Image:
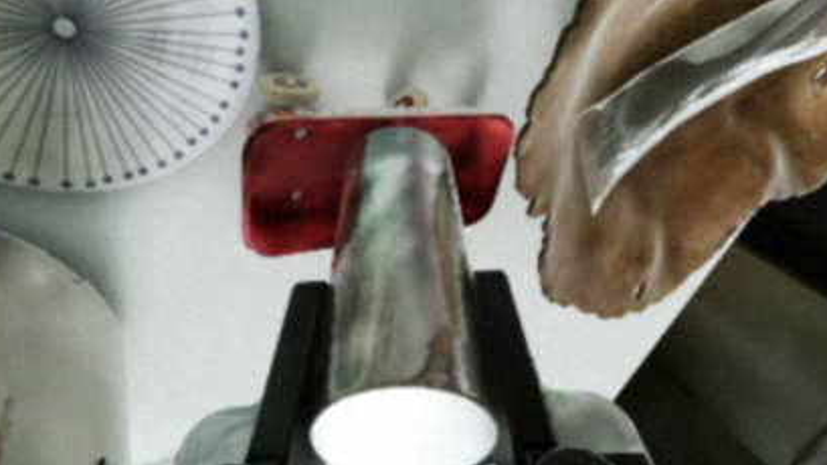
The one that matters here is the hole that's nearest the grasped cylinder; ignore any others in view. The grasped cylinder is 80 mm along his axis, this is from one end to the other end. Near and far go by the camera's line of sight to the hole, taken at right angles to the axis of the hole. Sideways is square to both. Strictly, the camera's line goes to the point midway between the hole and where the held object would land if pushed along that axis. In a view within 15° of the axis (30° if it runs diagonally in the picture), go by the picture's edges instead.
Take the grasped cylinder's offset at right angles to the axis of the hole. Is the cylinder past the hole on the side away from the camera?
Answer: No
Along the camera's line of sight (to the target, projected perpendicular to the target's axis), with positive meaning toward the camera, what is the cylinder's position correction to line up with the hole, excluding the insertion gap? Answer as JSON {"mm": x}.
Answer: {"mm": -11.6}
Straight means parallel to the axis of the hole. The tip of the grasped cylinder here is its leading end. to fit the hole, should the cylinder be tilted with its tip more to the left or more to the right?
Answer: left
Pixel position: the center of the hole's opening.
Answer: x=392, y=184
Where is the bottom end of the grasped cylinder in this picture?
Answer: x=398, y=172
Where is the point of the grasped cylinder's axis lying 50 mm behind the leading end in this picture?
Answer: x=401, y=299
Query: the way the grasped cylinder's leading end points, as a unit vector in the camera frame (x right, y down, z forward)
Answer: [-0.01, -0.59, 0.81]
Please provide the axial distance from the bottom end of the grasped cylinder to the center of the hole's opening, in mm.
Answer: 11.3 mm
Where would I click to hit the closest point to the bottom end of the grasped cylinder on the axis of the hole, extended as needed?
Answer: x=407, y=201
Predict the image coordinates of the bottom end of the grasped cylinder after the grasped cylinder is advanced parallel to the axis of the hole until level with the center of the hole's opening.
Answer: x=383, y=155
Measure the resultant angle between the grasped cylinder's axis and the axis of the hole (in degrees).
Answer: 26 degrees
